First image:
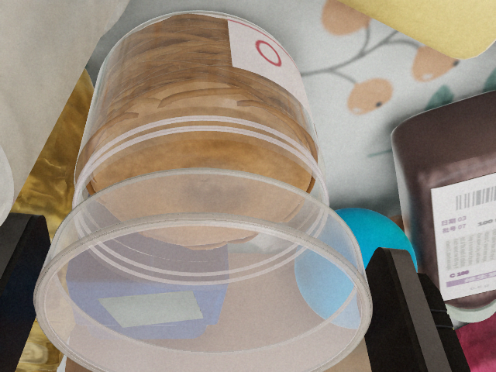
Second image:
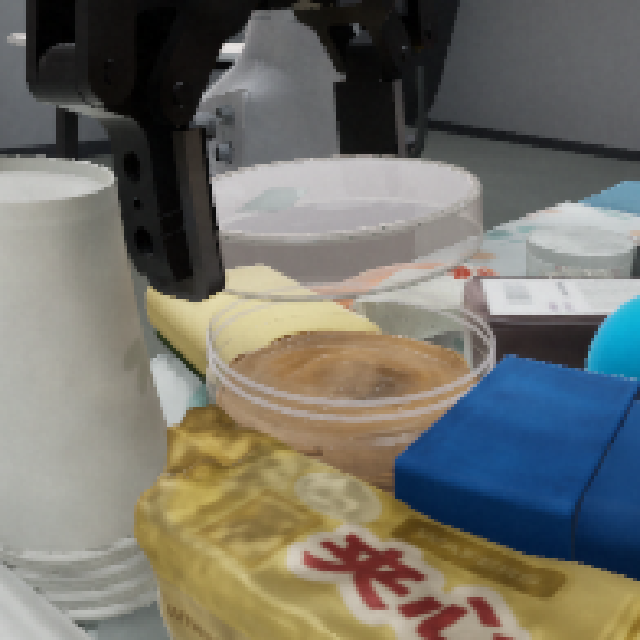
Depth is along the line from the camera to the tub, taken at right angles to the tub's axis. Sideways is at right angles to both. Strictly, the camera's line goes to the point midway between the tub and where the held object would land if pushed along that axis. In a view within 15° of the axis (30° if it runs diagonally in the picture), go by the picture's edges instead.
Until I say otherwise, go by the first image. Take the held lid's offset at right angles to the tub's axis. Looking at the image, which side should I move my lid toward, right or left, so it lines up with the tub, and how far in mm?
Left, 0.8 mm

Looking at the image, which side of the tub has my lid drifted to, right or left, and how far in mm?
Right, 0.8 mm

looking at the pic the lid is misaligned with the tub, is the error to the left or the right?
to the right

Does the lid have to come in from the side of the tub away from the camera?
No

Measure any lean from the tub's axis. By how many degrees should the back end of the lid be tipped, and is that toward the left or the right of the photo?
4.3°, toward the right.

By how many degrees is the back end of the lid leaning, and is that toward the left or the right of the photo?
4.3°, toward the left.

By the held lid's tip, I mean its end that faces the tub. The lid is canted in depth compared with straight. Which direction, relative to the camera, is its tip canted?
Away from the camera
